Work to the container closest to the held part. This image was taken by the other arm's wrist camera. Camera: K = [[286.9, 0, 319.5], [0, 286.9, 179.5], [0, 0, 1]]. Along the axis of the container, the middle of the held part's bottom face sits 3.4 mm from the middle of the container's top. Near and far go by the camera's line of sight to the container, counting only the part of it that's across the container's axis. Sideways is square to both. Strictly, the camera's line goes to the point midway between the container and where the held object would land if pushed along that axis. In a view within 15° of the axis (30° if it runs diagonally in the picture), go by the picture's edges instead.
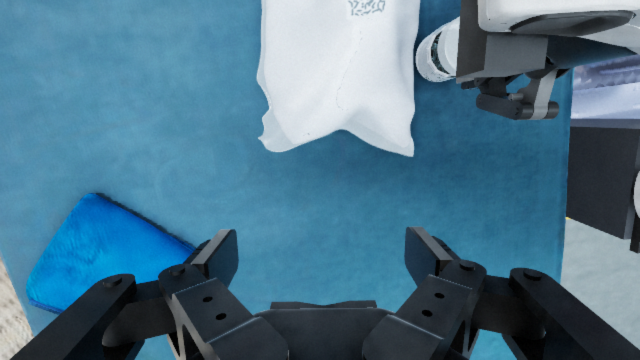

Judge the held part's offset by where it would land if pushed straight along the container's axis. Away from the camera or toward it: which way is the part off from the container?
away
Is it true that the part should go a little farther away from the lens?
No
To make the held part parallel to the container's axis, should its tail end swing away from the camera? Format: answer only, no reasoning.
No
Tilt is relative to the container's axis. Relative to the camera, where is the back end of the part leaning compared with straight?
Away from the camera
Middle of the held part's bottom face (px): (463, 47)
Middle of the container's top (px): (453, 50)
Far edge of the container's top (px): (476, 39)
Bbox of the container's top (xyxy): [429, 24, 477, 75]
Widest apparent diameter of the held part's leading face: 61 px
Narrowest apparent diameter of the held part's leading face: 51 px
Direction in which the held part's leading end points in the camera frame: [-0.13, -0.21, 0.97]
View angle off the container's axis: 26°
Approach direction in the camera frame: [-0.01, -0.21, 0.98]
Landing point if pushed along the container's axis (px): (462, 48)
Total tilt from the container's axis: 7°
